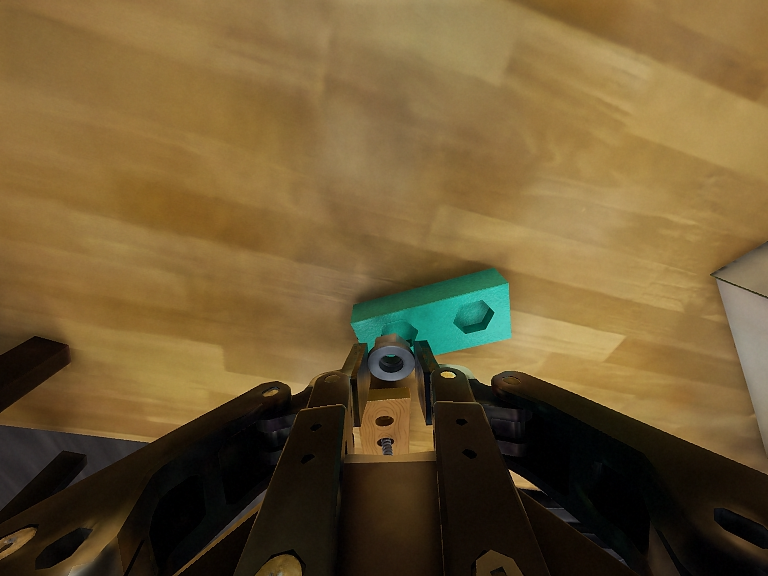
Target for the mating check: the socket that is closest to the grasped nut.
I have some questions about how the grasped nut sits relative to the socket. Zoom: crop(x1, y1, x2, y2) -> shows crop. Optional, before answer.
crop(340, 270, 460, 390)
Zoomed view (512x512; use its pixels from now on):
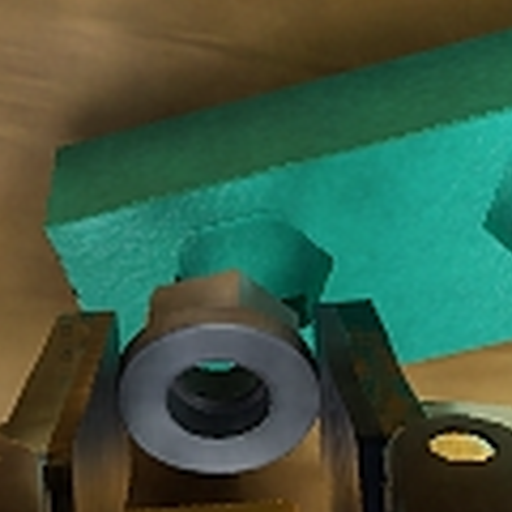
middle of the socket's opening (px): (250, 280)
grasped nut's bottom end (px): (216, 331)
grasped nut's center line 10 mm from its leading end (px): (217, 390)
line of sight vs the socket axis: 40°
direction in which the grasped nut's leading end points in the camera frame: [0.00, -0.48, 0.88]
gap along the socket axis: 17.6 mm
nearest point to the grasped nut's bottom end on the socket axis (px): (259, 370)
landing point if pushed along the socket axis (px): (211, 243)
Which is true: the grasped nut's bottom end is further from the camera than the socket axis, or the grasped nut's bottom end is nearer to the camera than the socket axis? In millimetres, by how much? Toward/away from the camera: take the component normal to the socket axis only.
nearer, 7.1 mm
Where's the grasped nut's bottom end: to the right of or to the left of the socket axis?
left
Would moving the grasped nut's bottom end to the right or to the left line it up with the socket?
right
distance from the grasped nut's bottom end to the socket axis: 8.8 mm
